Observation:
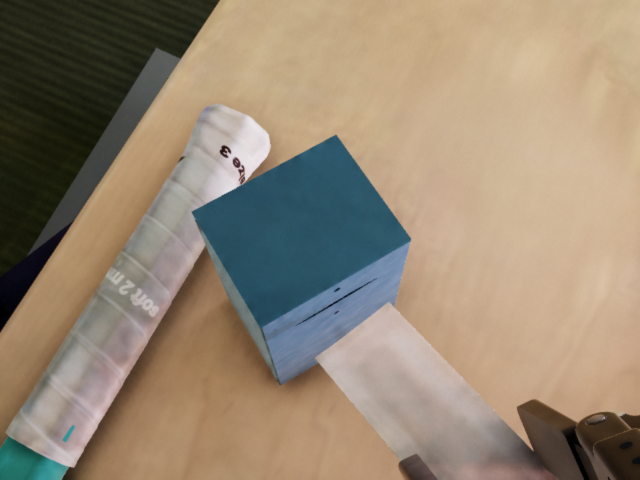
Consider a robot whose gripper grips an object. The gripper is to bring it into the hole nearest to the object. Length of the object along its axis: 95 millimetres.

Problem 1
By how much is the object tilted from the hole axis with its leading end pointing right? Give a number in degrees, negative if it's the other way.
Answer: -8

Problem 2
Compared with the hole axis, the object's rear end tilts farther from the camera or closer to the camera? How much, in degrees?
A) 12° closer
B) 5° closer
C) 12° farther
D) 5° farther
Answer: A
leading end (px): (352, 329)
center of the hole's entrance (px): (336, 301)
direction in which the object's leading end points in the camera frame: [-0.59, -0.62, 0.52]
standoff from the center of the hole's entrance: 13.3 mm
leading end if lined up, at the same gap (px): (355, 330)
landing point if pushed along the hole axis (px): (333, 301)
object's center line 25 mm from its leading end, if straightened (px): (388, 386)
